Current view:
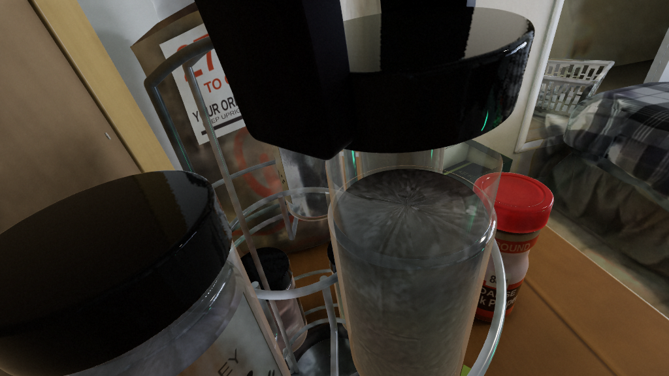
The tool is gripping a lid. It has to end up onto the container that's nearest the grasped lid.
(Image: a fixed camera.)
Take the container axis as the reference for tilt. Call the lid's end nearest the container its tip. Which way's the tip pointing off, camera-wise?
Away from the camera.

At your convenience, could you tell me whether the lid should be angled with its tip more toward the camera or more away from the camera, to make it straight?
Toward

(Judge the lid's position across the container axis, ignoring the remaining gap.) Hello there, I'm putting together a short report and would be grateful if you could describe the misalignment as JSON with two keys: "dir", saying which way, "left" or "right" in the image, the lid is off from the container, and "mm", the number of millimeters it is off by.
{"dir": "left", "mm": 3}

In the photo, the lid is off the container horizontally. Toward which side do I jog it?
The right side

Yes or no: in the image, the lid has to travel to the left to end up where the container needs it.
No
